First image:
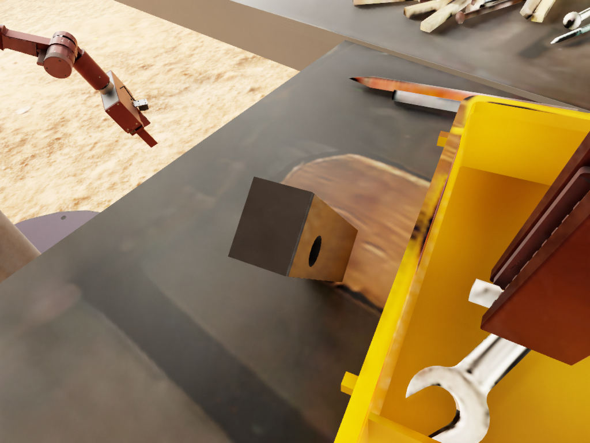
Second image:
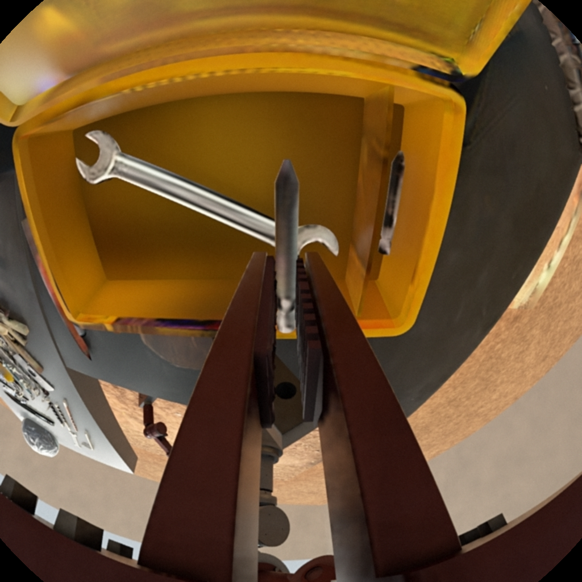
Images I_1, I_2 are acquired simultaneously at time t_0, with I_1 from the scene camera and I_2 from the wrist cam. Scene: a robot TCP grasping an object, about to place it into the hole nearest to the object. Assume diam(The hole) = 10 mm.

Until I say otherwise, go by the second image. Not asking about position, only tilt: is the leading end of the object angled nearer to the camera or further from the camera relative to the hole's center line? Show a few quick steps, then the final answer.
Leading end at (286, 327)
50 mm back along its center line: (287, 171)
If it were straight, that would be at (287, 172)
The difference has a component of 1.8 px further from the camera
At about 0.59 px/mm, that's 1.8 / 0.59 = 3.1 mm
Its tail end leans asin(3.1 / 50) = 4° that way, so its leading end points nearer to the camera
Answer: nearer

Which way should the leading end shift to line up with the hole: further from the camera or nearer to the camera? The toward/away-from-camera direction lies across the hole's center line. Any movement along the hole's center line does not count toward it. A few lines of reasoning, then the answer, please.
The second image: leading end at (286, 327), hole at (285, 390)
The first image: leading end at (471, 289), hole at (315, 251)
Let g be the gap along the axis, d the offset away from the second image's camera, and s the offset to the right in the second image
s ≈ 0.1 mm
In the second image it looks 20.9 mm out along the axis: 0.56 g + 0.83 d = 20.9
In the first image it looks 42.3 mm out along the axis: 0.96 g + 0.22 d - 0.15 s = 42.3
Solving: g = 45.3 mm, d = -5.4 mm
Answer: further
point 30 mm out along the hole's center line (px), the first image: (412, 281)
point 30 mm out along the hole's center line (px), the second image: (285, 347)
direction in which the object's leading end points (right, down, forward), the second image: [-0.01, 0.85, 0.52]
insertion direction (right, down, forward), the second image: [-0.01, 0.82, 0.57]
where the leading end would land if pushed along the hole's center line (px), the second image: (286, 399)
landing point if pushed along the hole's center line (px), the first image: (314, 241)
